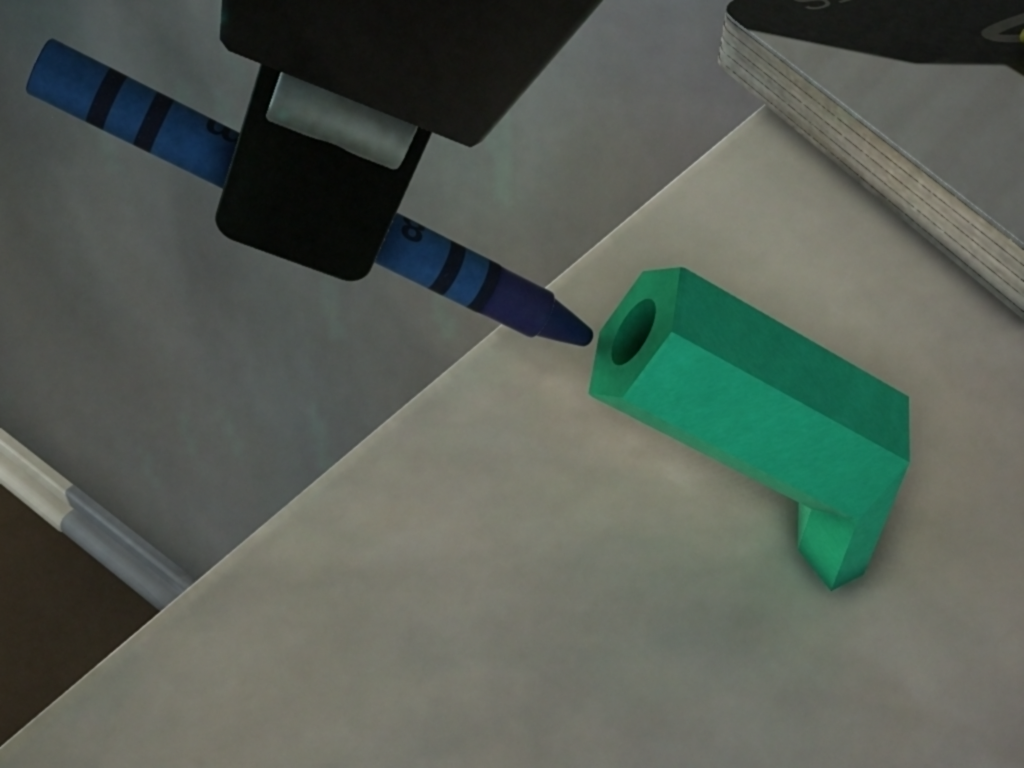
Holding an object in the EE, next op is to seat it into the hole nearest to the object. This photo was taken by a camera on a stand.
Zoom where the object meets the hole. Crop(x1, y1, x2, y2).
crop(410, 240, 720, 550)
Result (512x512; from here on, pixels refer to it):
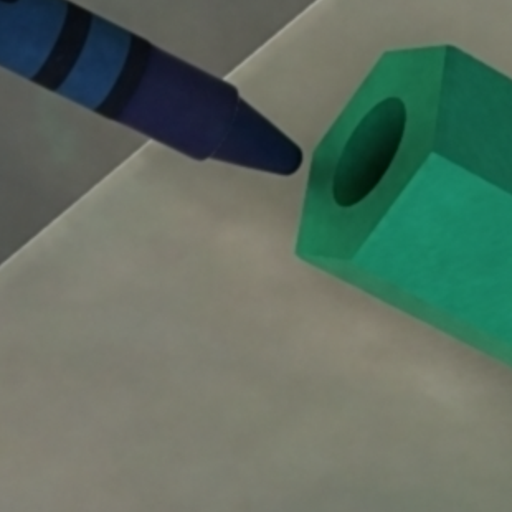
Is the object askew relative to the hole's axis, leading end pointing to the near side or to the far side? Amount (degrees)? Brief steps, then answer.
If it were straight, the object would be seen about 68° from end-on
It's seen about 69° from end-on
Its tail end leans 69 - 68 = 1° to the far side, so its leading end points to the near side
=> 1° to the near side
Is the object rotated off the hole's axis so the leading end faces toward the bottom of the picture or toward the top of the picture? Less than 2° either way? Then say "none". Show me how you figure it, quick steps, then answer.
Leading end at (299, 164)
20 mm back along its center line: (113, 72)
If it were straight, that would be at (116, 67)
The difference has a component of 5.7 px toward the bottom of the picture
At about 11.14 px/mm, that's 5.7 / 11.14 = 0.5 mm
Its tail end leans asin(0.5 / 20) = 1° that way, so its leading end points toward the top of the picture
=> none
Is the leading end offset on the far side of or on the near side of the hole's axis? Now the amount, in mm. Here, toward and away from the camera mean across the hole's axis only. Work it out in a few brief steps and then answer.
Leading end at (299, 164), hole at (368, 151)
Gap along the axis ≈ 1.8 mm
Pushed straight in, it lands at (314, 173)
Its miss has a component of 37.2 px to the far side
Scale that way ≈ 4.24 px/mm
Offset = 37.2 / 4.24 = 8.8 mm
=> 8.8 mm to the far side
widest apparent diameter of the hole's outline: 122 px
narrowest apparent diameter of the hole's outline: 48 px
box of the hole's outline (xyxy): [332, 96, 405, 206]
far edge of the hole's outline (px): (347, 141)
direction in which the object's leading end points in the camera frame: [0.86, 0.40, 0.32]
